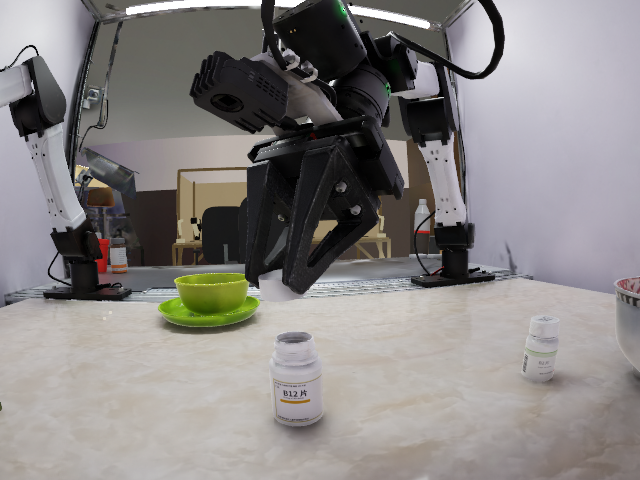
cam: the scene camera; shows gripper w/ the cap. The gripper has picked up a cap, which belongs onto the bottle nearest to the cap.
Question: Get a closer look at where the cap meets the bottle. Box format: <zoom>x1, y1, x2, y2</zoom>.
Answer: <zoom>230, 240, 360, 370</zoom>
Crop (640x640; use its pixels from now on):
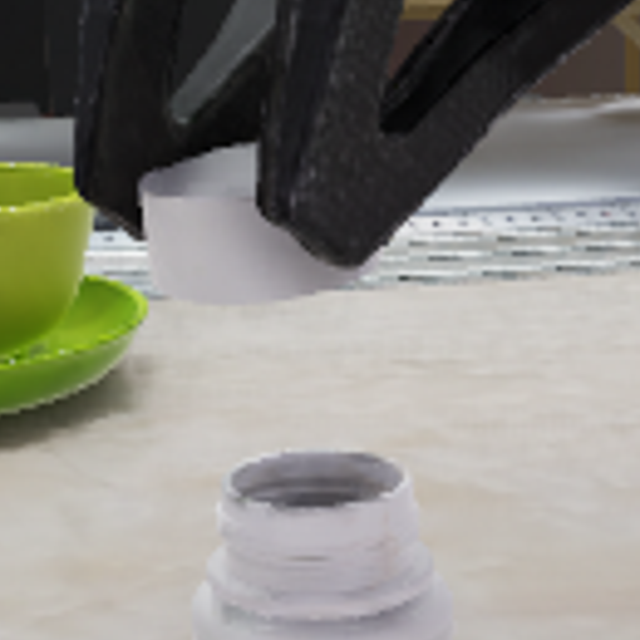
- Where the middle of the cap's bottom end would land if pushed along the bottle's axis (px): (277, 478)
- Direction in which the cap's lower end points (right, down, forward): [0.10, 0.99, 0.13]
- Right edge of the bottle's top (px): (413, 472)
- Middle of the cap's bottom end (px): (267, 267)
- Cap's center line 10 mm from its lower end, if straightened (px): (265, 187)
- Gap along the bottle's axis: 27 mm
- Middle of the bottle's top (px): (316, 477)

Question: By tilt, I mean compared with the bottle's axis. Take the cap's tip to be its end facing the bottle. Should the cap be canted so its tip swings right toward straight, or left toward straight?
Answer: Left

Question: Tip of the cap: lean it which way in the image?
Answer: Left
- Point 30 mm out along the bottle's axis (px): (307, 245)

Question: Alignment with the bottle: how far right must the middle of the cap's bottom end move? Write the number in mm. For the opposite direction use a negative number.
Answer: 5

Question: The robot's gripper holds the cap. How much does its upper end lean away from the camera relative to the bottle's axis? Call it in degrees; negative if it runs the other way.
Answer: -5

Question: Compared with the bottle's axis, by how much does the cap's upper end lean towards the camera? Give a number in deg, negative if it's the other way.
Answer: 5
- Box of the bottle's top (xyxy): [219, 447, 412, 510]
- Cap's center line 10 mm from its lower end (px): (257, 188)
